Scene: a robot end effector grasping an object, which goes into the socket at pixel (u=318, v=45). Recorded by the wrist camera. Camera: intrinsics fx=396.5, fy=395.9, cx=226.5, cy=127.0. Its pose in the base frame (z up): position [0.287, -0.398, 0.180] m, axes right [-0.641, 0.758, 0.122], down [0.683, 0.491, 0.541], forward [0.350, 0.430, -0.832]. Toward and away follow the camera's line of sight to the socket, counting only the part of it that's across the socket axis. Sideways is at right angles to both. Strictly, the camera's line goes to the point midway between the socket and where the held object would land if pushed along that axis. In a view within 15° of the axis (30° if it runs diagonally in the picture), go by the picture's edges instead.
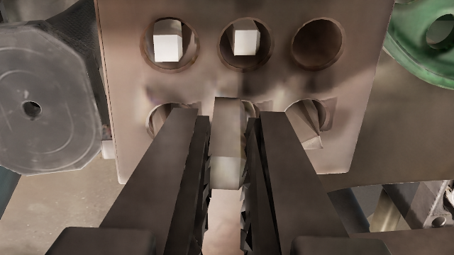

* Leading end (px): x=229, y=110
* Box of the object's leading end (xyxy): [214, 96, 244, 124]
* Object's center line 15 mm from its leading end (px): x=227, y=146
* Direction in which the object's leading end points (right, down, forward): [0.02, -0.45, 0.89]
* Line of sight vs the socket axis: 29°
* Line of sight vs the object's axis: 24°
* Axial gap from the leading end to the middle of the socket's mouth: 13 mm
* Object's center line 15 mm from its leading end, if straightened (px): x=239, y=153
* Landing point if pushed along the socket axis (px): x=221, y=81
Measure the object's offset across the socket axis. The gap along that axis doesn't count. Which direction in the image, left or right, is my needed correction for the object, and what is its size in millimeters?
Right, 24 mm
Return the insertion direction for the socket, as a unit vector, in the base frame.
[0.00, 0.00, -1.00]
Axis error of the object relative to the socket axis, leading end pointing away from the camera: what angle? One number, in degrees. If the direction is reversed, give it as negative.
9
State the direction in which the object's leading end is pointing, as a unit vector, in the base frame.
[-0.01, 0.18, -0.98]
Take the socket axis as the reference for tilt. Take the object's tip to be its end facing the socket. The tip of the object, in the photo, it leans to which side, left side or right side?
right
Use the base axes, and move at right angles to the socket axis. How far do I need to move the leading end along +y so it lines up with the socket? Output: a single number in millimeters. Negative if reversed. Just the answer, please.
12
